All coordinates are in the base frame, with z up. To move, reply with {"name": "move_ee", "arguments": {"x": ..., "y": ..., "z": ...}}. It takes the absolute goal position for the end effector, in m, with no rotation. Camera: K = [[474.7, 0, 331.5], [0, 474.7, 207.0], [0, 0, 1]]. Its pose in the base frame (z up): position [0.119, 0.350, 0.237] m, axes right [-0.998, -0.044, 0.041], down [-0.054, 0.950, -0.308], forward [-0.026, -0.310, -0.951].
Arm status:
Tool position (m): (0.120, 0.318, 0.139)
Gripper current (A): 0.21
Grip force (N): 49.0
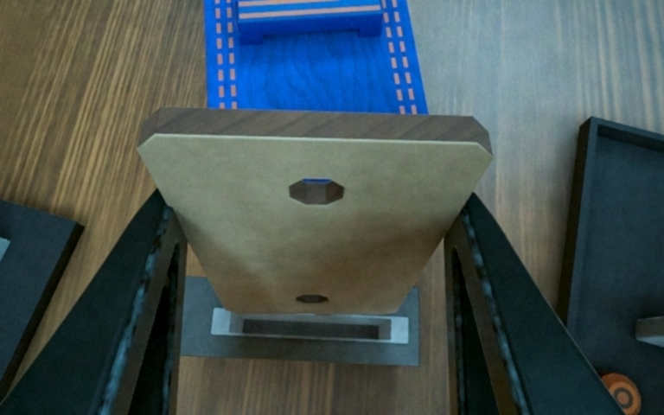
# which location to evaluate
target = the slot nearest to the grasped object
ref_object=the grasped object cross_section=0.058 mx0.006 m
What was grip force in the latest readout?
49.0 N

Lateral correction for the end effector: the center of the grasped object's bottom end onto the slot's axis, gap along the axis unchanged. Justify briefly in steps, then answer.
Now at (0.120, 0.318, 0.139)
Move by (0.000, 0.006, 0.000)
x: 0.120 + 0.000 = 0.120
y: 0.318 + 0.006 = 0.324
z: 0.139 + 0.000 = 0.139
Answer: {"name": "move_ee", "arguments": {"x": 0.120, "y": 0.324, "z": 0.139}}
